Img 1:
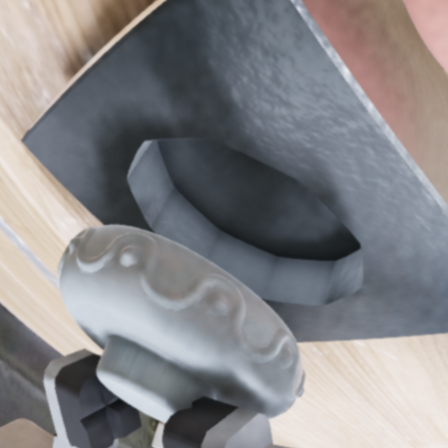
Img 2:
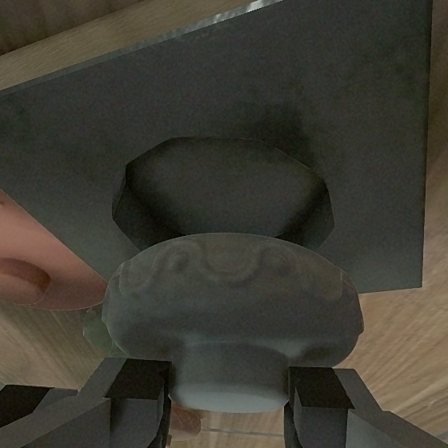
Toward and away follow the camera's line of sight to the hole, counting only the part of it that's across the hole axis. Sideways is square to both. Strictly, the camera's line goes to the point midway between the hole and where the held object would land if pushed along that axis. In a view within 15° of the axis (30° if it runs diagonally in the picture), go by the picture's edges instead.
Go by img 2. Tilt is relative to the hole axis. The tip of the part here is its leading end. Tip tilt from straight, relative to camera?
3.6° toward the camera.
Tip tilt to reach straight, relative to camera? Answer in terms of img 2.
3.6° away from the camera.
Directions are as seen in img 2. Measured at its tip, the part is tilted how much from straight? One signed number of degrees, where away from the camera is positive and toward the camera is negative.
-3.6°
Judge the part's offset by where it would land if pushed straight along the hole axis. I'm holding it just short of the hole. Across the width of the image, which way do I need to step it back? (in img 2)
To the left.
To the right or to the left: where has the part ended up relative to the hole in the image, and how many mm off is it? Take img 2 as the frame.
To the right, 5 mm
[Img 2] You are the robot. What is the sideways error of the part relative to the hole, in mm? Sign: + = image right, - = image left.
+5 mm
